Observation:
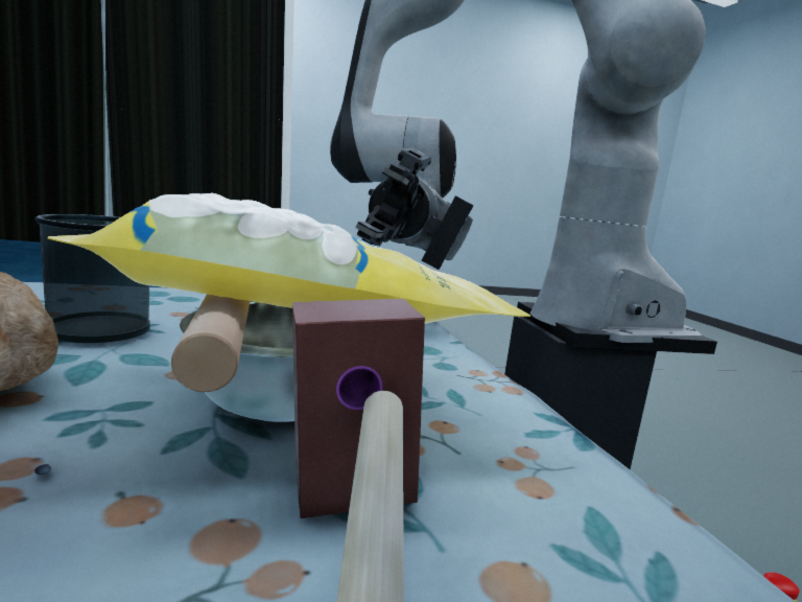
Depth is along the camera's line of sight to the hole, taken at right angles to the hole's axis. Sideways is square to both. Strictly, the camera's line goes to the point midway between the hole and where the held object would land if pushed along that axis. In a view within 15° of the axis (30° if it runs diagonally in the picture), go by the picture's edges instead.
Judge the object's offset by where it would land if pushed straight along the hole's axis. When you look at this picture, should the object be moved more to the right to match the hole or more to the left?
left
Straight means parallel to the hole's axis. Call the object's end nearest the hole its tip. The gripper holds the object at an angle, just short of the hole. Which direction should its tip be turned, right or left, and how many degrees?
Left, 14 degrees
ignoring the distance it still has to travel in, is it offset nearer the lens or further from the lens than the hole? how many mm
further from the lens, 6.9 mm
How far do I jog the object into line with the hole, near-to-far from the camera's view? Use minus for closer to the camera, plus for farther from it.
-6.9 mm
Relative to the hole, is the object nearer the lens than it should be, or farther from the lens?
Farther
